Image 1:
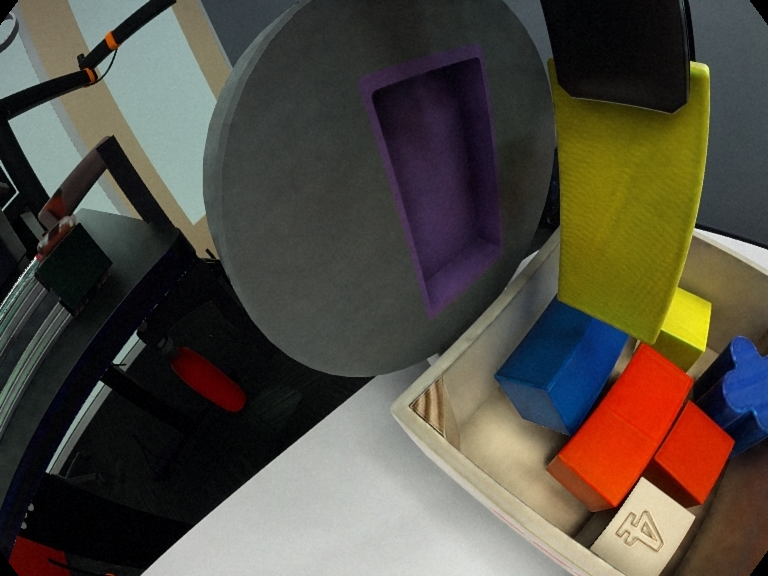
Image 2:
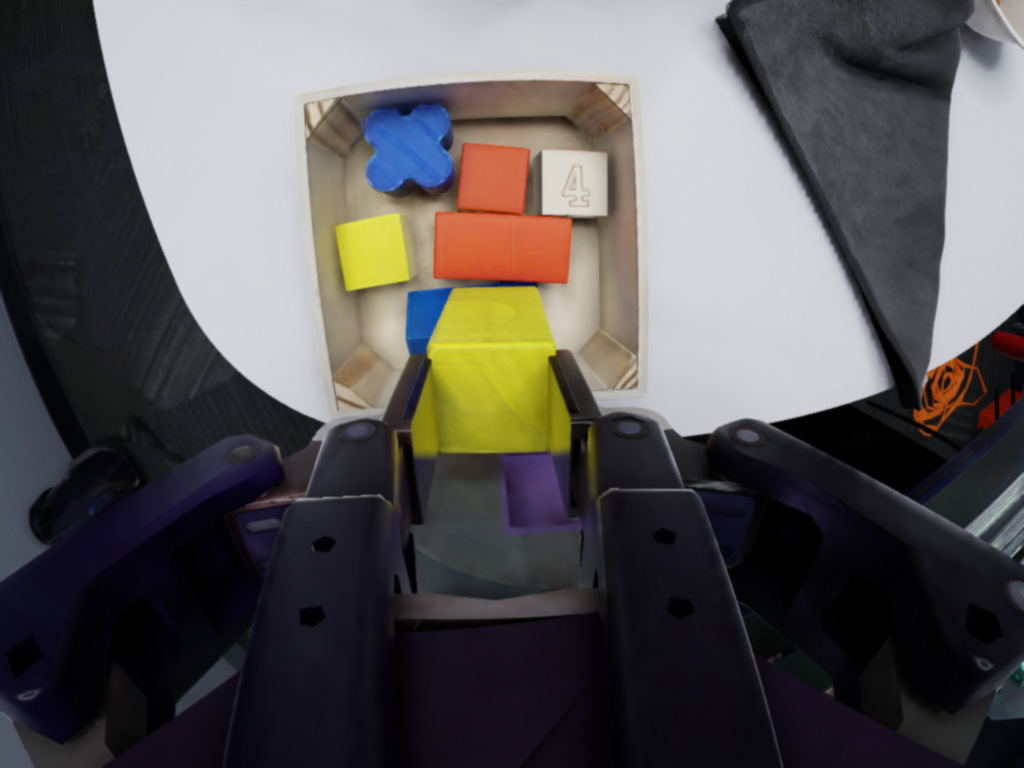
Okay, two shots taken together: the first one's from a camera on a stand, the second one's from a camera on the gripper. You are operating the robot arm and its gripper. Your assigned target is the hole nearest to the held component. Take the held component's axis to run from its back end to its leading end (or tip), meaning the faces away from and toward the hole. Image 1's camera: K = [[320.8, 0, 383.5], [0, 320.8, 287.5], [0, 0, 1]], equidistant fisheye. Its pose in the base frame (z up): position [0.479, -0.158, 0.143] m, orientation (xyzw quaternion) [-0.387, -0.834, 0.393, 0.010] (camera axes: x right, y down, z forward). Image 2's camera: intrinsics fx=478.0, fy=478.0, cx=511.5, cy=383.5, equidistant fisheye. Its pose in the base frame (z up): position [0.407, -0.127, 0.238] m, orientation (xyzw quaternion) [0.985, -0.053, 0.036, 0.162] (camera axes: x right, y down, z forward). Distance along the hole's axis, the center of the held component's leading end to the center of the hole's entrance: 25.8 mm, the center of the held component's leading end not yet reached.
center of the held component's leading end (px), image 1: (583, 176)
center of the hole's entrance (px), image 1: (456, 191)
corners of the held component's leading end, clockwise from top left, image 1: (542, 57), (594, 52), (597, 247), (554, 300)
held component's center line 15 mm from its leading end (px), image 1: (640, 192)
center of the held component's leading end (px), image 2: (495, 402)
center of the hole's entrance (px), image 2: (554, 470)
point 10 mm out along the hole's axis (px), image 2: (555, 442)
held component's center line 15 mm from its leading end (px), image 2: (494, 355)
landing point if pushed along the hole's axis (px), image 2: (497, 477)
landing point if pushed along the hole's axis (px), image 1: (498, 152)

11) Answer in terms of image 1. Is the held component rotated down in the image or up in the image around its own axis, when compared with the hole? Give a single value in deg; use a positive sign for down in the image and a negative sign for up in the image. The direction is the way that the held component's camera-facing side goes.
-3

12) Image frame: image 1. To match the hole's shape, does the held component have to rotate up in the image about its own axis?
no

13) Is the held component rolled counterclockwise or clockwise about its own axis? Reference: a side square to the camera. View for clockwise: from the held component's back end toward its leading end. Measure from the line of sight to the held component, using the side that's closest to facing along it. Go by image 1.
counterclockwise

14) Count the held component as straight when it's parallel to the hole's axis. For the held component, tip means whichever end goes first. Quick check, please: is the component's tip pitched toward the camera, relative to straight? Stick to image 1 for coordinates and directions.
No

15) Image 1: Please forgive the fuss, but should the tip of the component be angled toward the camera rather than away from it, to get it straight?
Yes

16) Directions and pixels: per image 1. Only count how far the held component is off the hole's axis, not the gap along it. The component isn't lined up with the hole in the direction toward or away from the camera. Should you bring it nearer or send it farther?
Nearer

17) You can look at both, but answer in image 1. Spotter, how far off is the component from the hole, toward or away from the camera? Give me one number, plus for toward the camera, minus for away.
-14.0 mm

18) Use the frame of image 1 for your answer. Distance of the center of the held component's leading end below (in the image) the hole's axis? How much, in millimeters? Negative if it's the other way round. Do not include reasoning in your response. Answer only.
-13.5

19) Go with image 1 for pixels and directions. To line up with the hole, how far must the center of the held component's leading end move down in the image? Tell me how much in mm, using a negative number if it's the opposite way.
13.5

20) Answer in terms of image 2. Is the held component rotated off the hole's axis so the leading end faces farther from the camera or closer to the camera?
farther

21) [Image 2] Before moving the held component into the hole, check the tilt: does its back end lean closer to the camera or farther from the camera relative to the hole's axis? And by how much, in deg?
6° closer
